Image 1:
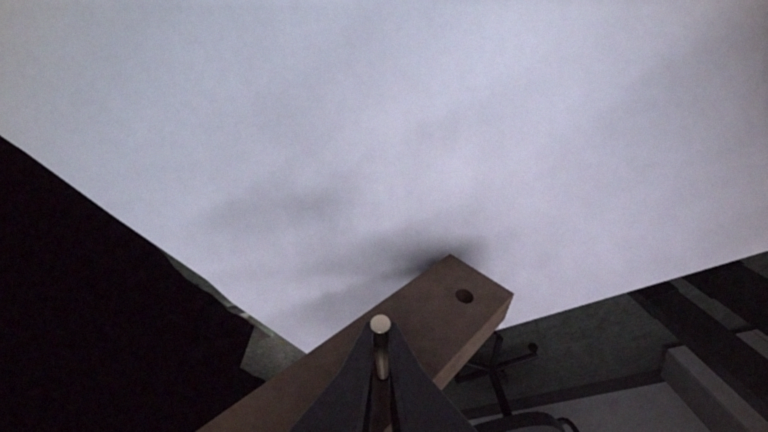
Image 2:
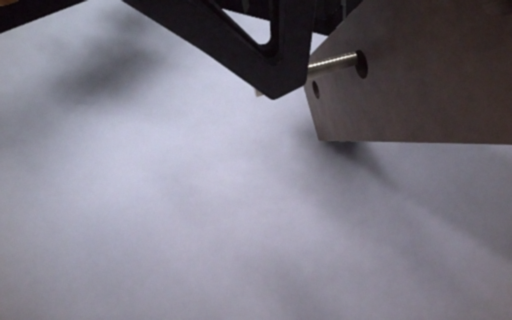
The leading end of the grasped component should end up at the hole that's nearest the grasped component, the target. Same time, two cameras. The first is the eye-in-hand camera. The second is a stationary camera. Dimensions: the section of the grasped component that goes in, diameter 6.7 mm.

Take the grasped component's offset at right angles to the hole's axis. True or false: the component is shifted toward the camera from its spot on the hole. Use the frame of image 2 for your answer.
True
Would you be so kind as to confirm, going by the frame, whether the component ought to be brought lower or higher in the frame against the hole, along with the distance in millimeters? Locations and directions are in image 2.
Lower, 3 mm
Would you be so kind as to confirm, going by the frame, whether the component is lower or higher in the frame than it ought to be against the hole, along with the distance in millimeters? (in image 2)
Higher, 3 mm
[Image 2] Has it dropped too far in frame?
No
